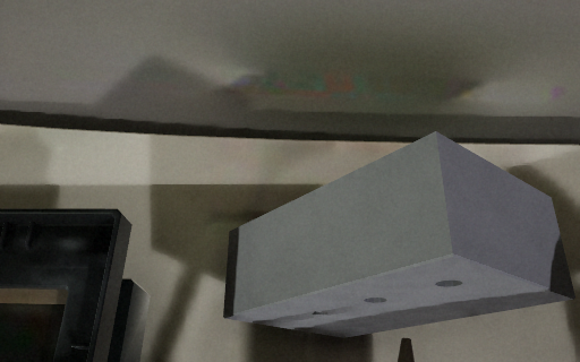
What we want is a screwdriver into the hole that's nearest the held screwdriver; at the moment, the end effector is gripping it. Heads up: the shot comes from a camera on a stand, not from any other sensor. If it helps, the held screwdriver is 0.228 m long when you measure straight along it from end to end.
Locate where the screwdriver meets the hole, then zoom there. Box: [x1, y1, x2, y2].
[340, 232, 470, 362]
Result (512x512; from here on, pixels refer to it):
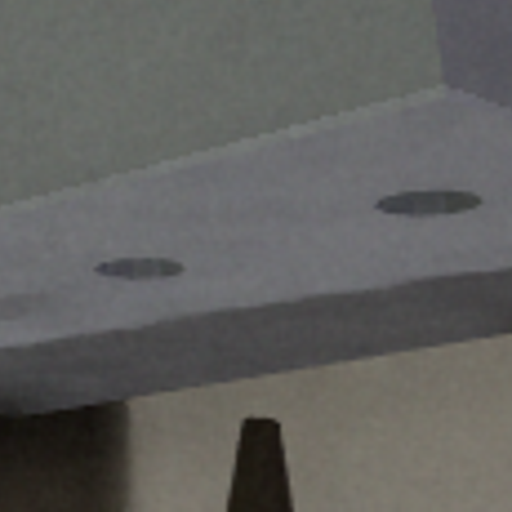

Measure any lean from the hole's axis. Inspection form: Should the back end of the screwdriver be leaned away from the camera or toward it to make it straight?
The back end should be leaned 8° away from the camera.

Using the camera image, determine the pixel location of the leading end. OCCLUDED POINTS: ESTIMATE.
[260, 422]

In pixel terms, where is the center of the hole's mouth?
[140, 269]

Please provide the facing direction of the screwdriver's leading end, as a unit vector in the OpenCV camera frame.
[0.13, -0.83, 0.54]

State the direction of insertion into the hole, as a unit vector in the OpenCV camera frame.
[0.01, -0.89, 0.45]

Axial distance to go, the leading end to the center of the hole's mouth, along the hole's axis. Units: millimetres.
10.8 mm

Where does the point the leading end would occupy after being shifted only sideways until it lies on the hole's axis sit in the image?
[150, 427]

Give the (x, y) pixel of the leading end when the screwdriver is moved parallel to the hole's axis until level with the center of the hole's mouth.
[246, 260]
